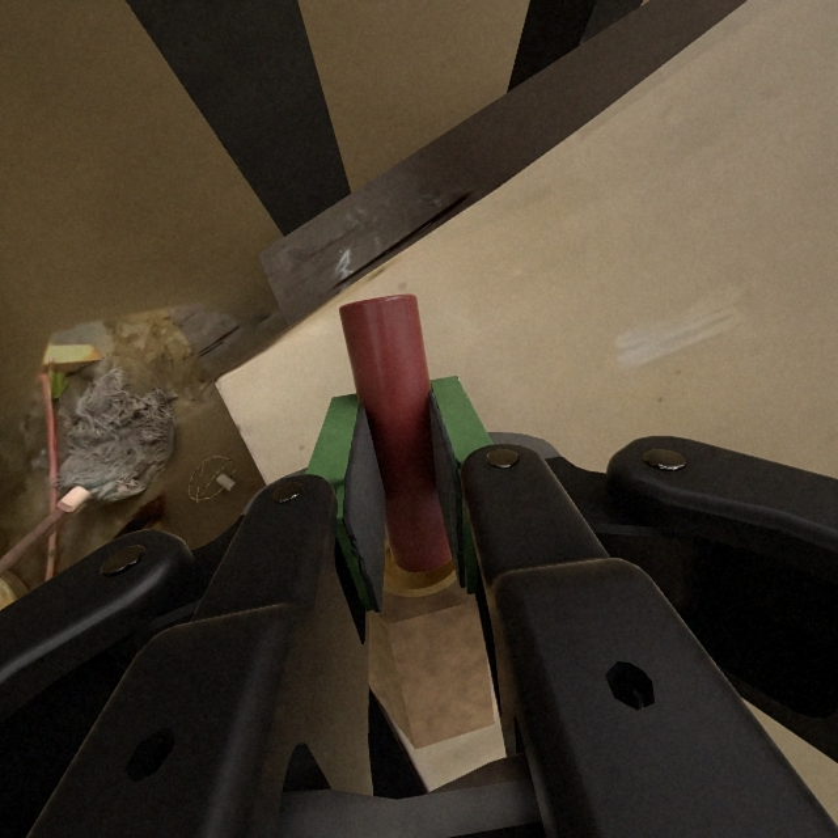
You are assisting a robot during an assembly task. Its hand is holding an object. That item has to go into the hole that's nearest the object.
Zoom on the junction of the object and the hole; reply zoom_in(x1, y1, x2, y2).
zoom_in(270, 350, 580, 660)
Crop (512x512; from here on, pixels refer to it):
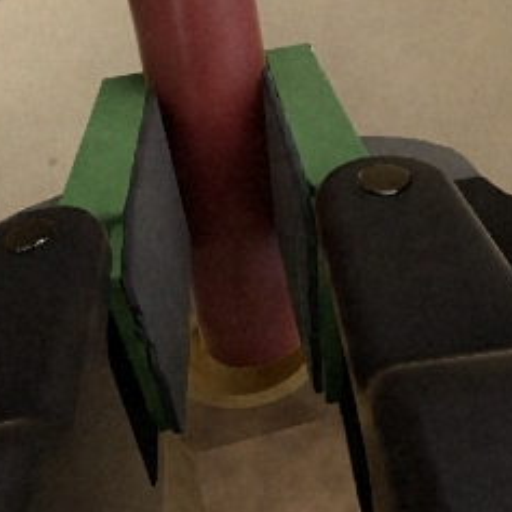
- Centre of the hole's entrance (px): (246, 344)
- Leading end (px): (254, 333)
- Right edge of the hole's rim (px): (310, 331)
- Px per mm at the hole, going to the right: 6.0
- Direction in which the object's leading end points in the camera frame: [0.16, 0.95, 0.27]
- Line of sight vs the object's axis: 53.9 degrees
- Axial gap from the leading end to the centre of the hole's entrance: 2.0 mm
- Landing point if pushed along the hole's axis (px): (256, 343)
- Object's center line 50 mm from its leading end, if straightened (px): (202, 37)

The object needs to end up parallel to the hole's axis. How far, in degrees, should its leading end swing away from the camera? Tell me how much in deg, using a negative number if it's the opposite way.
2.9

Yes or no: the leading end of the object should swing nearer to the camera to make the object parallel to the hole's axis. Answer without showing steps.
No

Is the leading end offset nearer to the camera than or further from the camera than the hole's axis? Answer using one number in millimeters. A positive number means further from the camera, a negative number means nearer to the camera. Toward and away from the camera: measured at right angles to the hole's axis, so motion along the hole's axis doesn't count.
-0.3

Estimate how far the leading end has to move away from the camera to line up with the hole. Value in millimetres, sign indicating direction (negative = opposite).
0.3
